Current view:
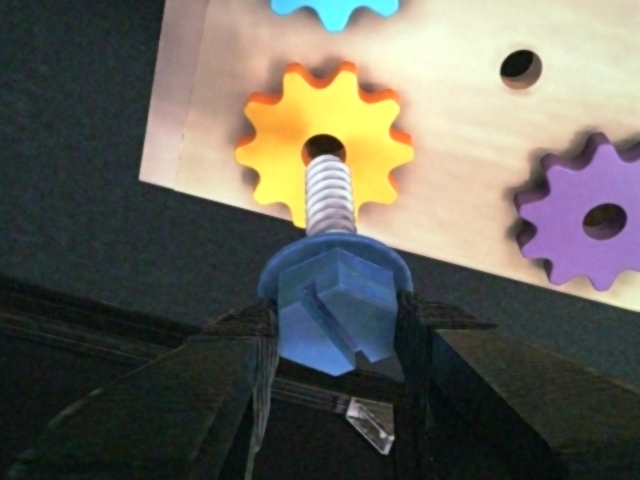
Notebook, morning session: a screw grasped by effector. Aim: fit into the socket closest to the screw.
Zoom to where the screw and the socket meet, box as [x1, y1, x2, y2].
[200, 80, 450, 330]
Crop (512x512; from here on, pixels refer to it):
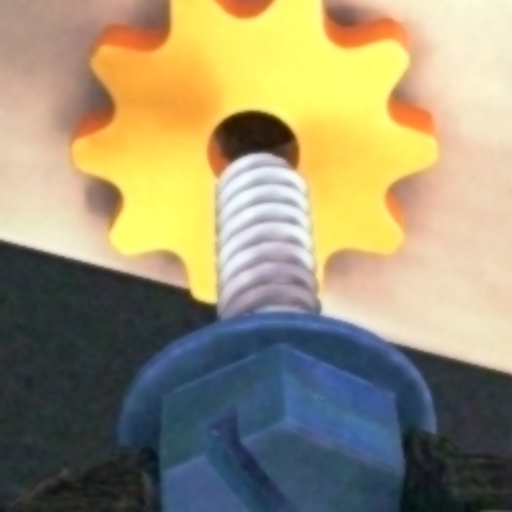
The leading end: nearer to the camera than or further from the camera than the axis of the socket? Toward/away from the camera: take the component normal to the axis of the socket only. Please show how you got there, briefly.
Leading end at (256, 186), socket at (253, 154)
Gap along the axis ≈ 19.4 mm
Pushed straight in, it lands at (262, 127)
Its miss has a component of 27.4 px nearer to the camera
Scale that way ≈ 6.33 px/mm
Offset = 27.4 / 6.33 = 4.3 mm
=> Nearer
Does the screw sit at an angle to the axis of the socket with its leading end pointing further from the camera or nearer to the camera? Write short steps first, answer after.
If it were straight, the screw would be seen about 26° from end-on
It's seen about 35° from end-on
Its tail end leans 35 - 26 = 9° further from the camera, so its leading end points nearer to the camera
=> Nearer
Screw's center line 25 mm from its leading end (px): (263, 305)
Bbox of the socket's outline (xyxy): [207, 111, 298, 195]
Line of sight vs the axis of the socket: 25°
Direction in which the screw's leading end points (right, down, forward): [-0.03, -0.65, 0.76]
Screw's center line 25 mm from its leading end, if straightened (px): (248, 280)
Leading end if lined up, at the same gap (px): (246, 214)
